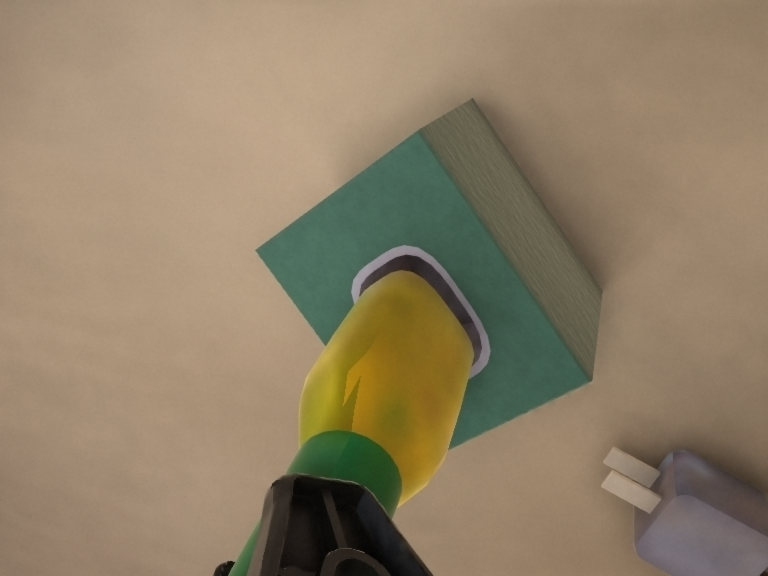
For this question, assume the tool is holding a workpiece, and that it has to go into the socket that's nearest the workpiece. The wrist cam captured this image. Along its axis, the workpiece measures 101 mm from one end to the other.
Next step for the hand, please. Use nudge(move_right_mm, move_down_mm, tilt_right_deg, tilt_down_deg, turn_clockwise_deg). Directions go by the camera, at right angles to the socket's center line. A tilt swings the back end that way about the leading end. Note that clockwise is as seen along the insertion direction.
nudge(-0.6, 0.4, -4, -2, 0)
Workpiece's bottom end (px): (417, 327)
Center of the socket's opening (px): (419, 321)
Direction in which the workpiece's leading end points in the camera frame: [0.24, -0.39, 0.89]

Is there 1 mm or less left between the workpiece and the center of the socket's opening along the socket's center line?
No
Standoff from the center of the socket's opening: 0.43 cm
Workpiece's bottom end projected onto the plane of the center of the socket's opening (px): (422, 320)
